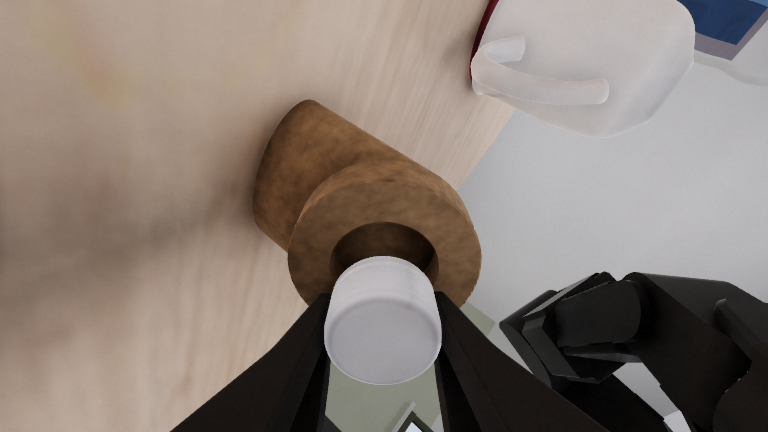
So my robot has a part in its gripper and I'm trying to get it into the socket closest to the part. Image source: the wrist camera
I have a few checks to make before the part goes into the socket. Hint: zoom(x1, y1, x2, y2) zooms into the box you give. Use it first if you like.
zoom(280, 190, 490, 400)
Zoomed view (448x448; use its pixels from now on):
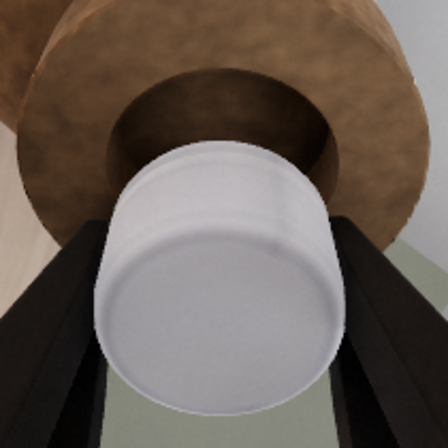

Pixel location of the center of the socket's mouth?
(222, 169)

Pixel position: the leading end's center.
(220, 226)

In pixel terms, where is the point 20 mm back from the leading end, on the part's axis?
(219, 321)

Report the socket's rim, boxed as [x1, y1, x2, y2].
[106, 68, 339, 256]

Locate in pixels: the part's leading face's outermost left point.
(117, 224)

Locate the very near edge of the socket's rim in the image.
(224, 68)

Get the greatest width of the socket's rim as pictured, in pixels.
233 px

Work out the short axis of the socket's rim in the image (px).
187 px

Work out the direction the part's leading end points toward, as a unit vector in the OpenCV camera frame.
[0.00, -0.39, 0.92]

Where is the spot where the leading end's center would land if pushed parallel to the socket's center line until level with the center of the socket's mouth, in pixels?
(220, 215)

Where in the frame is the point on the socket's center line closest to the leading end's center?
(221, 179)

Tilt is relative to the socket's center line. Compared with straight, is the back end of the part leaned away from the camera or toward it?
Toward the camera

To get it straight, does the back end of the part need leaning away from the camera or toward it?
Away from the camera

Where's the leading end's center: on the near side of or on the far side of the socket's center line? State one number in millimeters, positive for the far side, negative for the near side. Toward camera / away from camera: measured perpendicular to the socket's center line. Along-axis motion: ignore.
9

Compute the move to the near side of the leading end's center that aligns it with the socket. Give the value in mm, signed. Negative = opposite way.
9

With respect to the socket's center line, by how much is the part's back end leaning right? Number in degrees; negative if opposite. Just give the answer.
1
